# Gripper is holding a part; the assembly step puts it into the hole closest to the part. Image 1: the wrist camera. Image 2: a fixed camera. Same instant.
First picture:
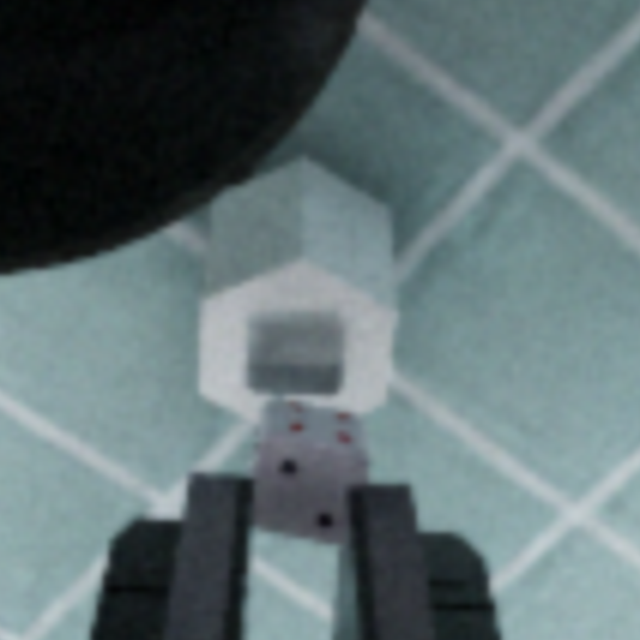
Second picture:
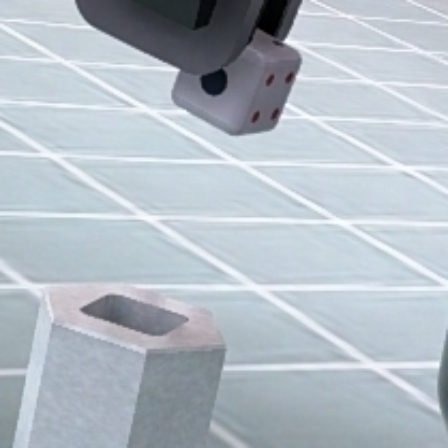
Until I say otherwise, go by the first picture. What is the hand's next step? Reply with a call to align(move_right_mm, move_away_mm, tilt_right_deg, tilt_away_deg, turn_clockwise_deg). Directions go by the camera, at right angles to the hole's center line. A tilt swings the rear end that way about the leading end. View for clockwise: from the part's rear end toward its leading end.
align(-1.4, 6.3, -1, 9, -10)
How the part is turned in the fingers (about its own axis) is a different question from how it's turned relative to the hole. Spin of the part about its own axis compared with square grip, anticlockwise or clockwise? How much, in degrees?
Clockwise, 11°
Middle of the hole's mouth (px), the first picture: (295, 353)
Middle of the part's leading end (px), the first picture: (306, 446)
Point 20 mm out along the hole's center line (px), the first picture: (293, 448)
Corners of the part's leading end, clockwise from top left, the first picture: (266, 387), (371, 411), (344, 503), (242, 481)
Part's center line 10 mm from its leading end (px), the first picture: (306, 488)
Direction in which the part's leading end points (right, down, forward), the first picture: [0.07, -0.51, 0.86]
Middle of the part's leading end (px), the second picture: (220, 118)
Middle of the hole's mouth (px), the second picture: (134, 314)
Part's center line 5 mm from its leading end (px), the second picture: (234, 82)
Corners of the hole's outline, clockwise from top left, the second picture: (74, 311), (111, 291), (193, 318), (159, 338)
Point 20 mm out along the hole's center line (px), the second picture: (164, 168)
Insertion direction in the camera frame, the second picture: [-0.20, 0.92, 0.35]
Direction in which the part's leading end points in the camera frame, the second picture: [-0.34, 0.85, 0.40]
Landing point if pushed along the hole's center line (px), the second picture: (175, 330)
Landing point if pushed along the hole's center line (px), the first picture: (307, 309)
